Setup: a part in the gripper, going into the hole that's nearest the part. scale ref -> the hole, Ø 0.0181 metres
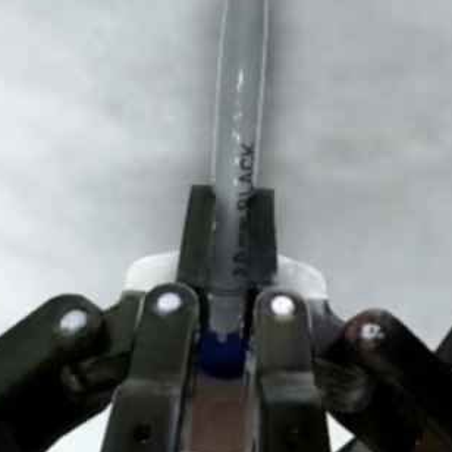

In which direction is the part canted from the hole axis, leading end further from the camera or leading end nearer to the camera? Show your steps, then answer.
Leading end at (222, 341)
50 mm back along its center line: (233, 189)
If it were straight, that would be at (234, 205)
The difference has a component of 19.0 px further from the camera
At about 2.03 px/mm, that's 19.0 / 2.03 = 9.4 mm
Its rear end leans asin(9.4 / 50) = 11° that way, so its leading end points nearer to the camera
=> Nearer
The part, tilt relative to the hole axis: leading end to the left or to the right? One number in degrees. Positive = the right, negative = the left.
1
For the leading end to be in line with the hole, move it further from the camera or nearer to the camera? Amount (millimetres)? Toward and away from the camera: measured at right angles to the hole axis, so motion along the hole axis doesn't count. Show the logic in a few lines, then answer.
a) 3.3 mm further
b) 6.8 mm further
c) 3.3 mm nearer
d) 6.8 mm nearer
Leading end at (222, 341), hole at (225, 354)
Gap along the axis ≈ 1.9 mm
Pushed straight in, it lands at (221, 346)
Its miss has a component of 8.4 px further from the camera
Scale that way ≈ 2.52 px/mm
Offset = 8.4 / 2.52 = 3.3 mm
=> c
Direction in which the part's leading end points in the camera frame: [-0.09, 0.91, 0.40]
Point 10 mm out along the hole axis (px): (228, 331)
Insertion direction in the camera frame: [-0.11, 0.82, 0.56]
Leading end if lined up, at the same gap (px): (226, 350)
